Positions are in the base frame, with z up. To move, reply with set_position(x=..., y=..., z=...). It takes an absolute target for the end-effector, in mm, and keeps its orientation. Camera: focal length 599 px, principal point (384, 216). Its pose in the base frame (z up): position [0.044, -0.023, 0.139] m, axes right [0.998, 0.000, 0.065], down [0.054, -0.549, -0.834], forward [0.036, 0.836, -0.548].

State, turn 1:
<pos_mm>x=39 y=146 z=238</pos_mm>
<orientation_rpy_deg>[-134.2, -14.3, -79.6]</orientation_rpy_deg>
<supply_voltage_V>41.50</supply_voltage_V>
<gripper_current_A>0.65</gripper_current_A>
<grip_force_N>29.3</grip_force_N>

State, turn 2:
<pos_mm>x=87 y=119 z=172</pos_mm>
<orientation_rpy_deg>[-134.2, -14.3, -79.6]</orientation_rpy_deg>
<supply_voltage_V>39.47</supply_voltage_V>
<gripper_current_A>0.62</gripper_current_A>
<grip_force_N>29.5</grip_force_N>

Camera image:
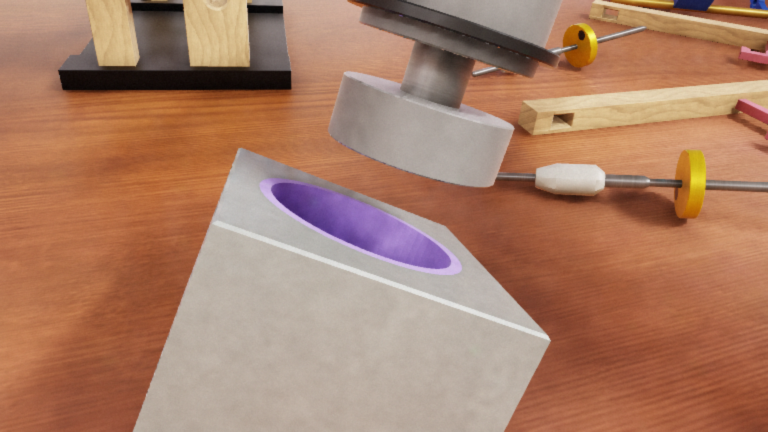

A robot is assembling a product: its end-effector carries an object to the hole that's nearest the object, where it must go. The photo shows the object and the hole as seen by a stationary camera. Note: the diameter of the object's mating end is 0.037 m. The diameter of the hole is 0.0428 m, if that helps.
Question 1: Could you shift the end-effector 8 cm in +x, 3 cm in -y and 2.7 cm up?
set_position(x=167, y=89, z=199)
